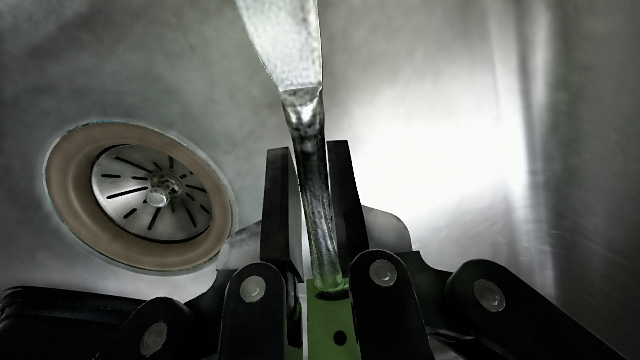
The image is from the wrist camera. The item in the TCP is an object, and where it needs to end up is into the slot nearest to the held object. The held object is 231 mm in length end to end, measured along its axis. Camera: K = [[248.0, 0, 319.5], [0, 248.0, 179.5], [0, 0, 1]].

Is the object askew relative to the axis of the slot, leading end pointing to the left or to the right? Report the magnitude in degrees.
Right, 0.7°
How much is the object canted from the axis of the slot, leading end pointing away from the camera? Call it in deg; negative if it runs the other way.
-3.1
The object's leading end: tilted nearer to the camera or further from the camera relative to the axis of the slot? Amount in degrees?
Nearer, 3.1°
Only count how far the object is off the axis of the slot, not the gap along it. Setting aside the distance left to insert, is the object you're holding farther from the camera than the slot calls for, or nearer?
Nearer
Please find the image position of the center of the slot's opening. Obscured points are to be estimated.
(335, 294)
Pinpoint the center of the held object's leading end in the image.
(334, 290)
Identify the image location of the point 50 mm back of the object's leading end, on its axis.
(325, 245)
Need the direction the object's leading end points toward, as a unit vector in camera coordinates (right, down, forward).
[0.12, 0.73, 0.67]
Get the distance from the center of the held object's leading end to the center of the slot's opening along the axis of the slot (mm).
15.9 mm
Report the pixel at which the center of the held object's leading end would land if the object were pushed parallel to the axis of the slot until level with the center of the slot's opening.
(335, 299)
